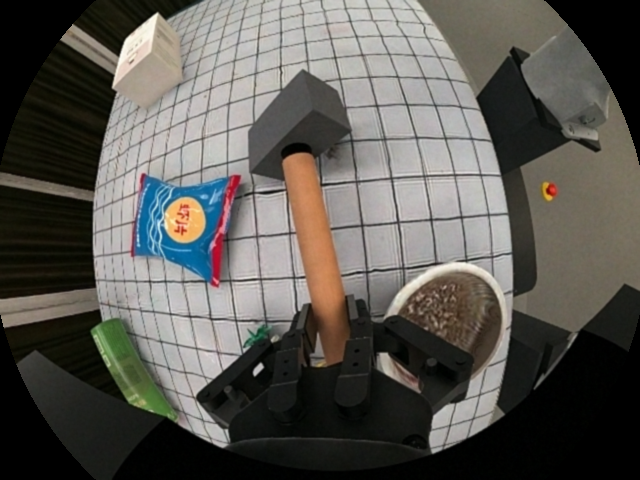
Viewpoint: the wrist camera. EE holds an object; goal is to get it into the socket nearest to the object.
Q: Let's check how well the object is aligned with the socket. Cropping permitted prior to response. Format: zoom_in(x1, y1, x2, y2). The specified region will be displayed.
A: zoom_in(210, 130, 360, 280)
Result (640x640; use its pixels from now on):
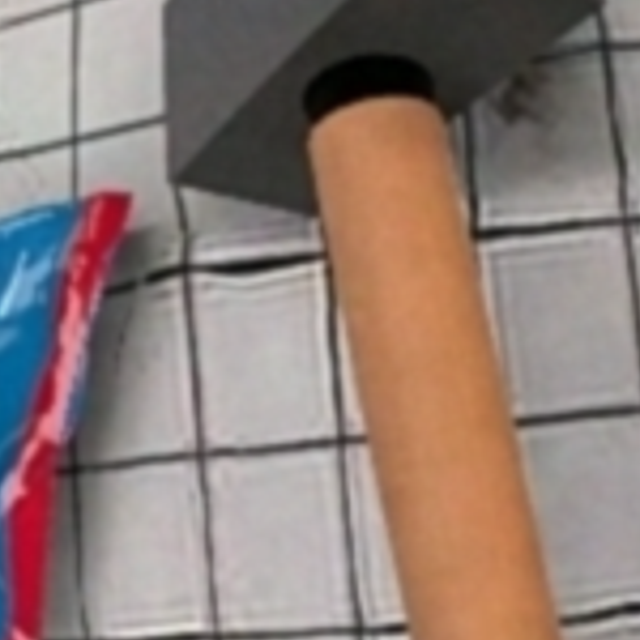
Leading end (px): [374, 128]
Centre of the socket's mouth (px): [368, 96]
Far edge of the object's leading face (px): [378, 156]
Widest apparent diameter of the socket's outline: 135 px
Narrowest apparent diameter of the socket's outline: 79 px
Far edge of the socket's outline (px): [374, 133]
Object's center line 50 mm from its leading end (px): [427, 372]
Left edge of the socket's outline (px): [302, 108]
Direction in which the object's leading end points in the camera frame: [-0.22, -0.97, 0.10]
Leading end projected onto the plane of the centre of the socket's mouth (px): [368, 89]
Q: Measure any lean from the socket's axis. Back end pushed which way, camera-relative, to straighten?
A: Toward the camera.
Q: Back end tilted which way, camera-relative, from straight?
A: Away from the camera.
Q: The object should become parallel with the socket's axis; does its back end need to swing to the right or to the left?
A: Left
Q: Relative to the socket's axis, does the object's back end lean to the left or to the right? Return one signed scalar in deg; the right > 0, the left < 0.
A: 2
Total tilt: 9 degrees
